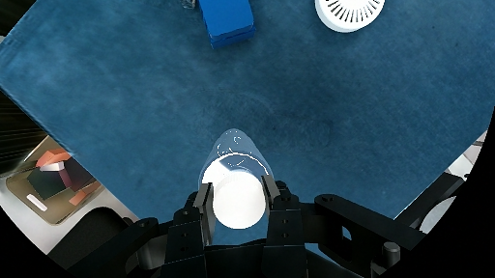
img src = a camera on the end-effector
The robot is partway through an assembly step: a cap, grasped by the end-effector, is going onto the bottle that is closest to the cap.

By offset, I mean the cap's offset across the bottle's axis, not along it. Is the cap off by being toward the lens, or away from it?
Toward the lens, 3.3 mm.
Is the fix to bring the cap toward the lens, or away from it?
Away from the lens, 3.3 mm.
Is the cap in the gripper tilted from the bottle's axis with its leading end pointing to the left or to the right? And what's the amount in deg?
0°
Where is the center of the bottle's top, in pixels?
[238, 192]
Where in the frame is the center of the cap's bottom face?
[238, 195]
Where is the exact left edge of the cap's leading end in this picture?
[213, 196]
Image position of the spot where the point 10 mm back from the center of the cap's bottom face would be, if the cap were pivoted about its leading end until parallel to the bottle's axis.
[239, 200]
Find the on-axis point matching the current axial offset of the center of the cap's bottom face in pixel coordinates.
[238, 199]
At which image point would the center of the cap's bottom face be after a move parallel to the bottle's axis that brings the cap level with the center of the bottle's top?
[238, 187]
